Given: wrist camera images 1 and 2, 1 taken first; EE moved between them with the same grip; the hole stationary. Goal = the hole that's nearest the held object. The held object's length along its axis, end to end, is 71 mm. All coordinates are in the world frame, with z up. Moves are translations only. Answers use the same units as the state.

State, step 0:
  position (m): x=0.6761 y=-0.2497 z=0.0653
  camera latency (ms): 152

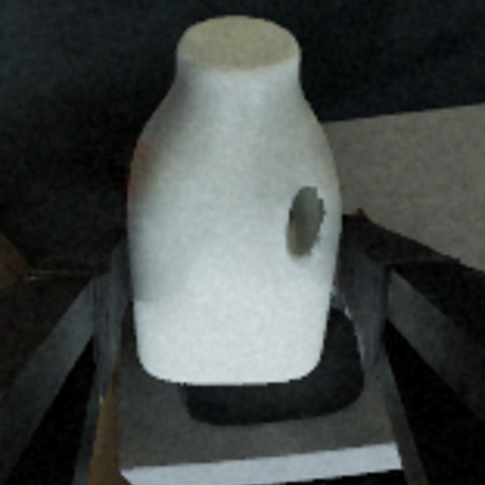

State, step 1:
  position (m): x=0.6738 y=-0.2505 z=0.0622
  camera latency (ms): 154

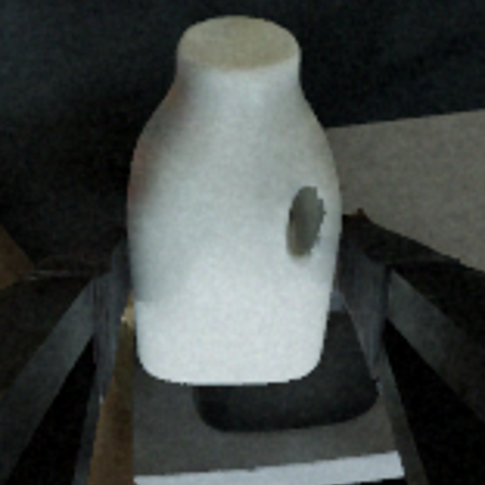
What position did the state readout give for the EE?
x=0.6738 y=-0.2505 z=0.0622
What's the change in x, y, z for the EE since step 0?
x=-0.0023 y=-0.0008 z=-0.0031
